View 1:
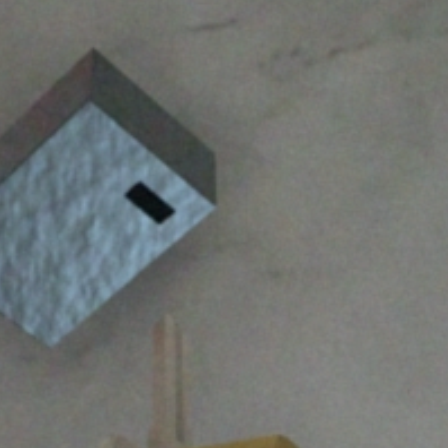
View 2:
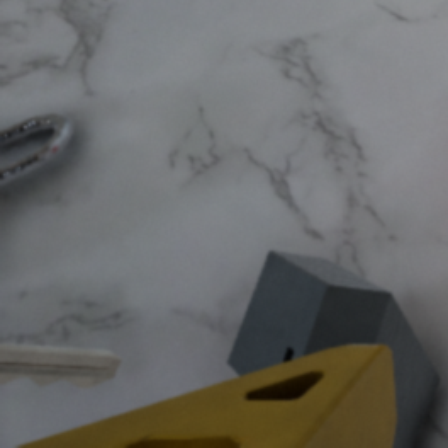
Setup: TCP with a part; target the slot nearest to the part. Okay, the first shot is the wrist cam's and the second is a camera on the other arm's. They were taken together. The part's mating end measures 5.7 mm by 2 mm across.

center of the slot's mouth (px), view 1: x=149, y=203
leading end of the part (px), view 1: x=170, y=321
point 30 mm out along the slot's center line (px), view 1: x=146, y=335
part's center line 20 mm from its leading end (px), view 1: x=171, y=425
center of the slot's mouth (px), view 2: x=284, y=368
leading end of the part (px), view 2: x=117, y=368
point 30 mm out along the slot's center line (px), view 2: x=117, y=359
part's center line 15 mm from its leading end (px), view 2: x=11, y=364
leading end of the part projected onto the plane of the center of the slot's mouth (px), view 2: x=290, y=376
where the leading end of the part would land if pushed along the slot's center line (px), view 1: x=170, y=188
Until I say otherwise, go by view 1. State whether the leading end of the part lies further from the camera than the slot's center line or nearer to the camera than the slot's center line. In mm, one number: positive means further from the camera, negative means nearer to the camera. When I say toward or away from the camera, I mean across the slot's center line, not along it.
-2.6
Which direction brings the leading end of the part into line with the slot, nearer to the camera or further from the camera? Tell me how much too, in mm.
further, 2.6 mm
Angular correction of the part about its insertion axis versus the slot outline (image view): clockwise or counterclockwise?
counterclockwise
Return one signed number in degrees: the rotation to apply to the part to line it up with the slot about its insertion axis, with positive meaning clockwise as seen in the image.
-9
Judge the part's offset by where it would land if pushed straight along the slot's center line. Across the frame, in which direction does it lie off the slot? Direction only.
right
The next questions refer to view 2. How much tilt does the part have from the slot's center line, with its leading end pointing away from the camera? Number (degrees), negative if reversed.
+1
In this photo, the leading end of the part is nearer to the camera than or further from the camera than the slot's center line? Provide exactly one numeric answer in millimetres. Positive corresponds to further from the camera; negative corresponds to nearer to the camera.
-3.7
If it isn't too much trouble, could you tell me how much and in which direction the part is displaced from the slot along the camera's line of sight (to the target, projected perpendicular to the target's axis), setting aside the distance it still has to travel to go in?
3.7 mm toward the camera
